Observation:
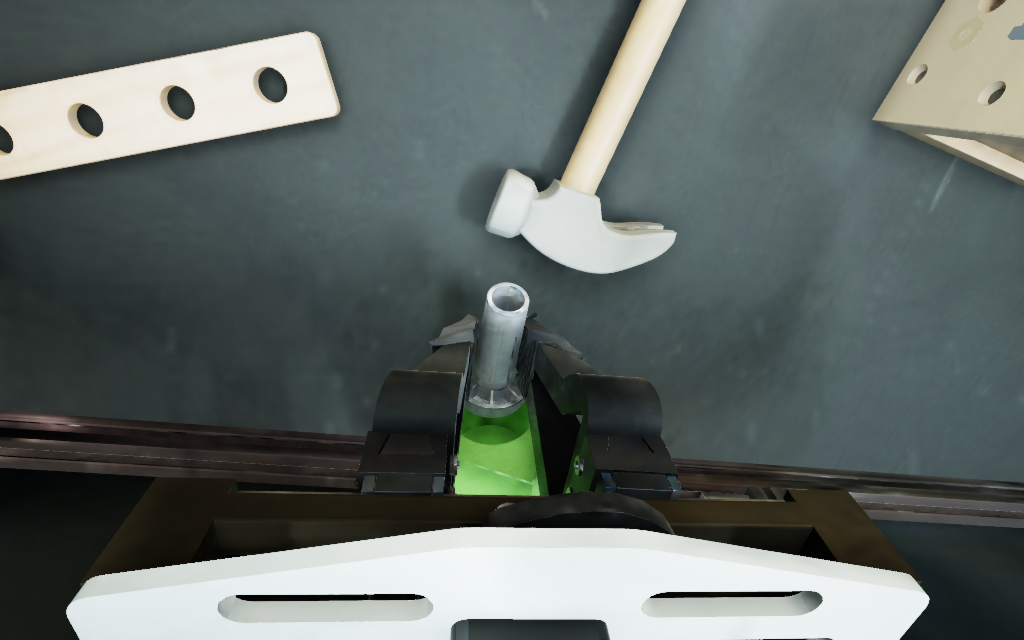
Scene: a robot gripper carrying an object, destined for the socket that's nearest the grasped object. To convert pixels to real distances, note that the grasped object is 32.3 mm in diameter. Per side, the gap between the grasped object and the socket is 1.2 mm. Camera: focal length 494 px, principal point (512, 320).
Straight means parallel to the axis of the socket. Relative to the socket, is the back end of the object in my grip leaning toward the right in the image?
Yes
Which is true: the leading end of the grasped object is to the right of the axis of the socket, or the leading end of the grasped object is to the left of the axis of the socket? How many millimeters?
Left, 1 mm
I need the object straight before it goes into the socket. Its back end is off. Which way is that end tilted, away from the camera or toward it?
Toward the camera.
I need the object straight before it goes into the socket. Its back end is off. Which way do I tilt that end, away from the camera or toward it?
Away from the camera.
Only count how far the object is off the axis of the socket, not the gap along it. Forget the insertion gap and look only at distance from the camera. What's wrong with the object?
Too far from the camera.
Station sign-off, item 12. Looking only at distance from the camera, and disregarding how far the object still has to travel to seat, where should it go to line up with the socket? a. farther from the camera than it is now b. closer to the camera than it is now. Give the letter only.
b
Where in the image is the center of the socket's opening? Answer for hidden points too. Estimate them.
(491, 408)
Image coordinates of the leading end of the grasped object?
(490, 384)
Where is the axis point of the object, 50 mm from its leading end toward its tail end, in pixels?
(505, 309)
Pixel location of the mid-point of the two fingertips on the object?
(495, 327)
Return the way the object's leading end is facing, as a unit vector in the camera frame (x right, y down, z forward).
[-0.14, 0.60, 0.79]
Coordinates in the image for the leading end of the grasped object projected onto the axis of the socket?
(492, 402)
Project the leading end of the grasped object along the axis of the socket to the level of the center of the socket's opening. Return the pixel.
(490, 389)
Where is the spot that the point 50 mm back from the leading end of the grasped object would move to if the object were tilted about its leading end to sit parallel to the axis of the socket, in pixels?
(494, 286)
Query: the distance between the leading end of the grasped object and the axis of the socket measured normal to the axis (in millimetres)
10 mm
